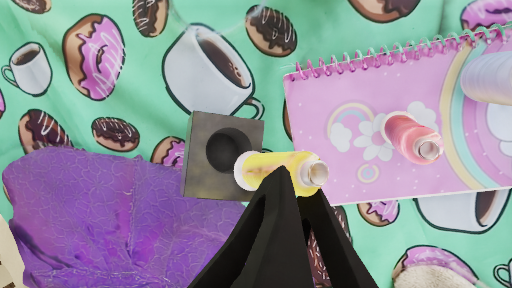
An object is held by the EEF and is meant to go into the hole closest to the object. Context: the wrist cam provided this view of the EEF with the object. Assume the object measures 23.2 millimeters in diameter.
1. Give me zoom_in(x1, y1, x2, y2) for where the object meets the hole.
zoom_in(160, 80, 330, 250)
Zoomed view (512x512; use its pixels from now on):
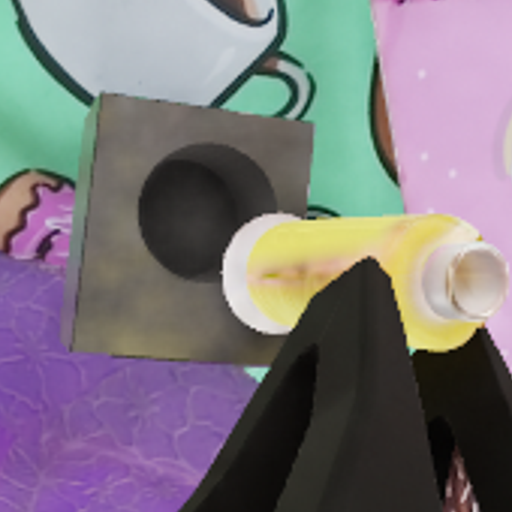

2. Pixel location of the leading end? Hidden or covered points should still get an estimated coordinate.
[276, 273]

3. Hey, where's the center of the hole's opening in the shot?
[209, 212]

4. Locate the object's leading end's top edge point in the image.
[277, 212]

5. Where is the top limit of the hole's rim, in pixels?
[209, 141]

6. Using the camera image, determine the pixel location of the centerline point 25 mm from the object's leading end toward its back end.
[340, 276]

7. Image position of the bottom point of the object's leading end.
[276, 334]

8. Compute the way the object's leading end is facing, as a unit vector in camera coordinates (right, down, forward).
[-0.44, 0.05, 0.90]

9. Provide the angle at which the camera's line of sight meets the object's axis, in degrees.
25

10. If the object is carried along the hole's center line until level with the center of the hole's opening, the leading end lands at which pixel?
[272, 272]

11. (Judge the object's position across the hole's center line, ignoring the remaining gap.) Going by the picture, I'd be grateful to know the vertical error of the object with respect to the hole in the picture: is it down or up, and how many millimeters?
Down, 11.6 mm

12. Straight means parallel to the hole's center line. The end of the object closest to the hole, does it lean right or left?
It leans left.

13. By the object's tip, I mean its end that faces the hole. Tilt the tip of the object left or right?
Right

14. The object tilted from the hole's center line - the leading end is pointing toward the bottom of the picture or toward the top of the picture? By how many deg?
0 degrees
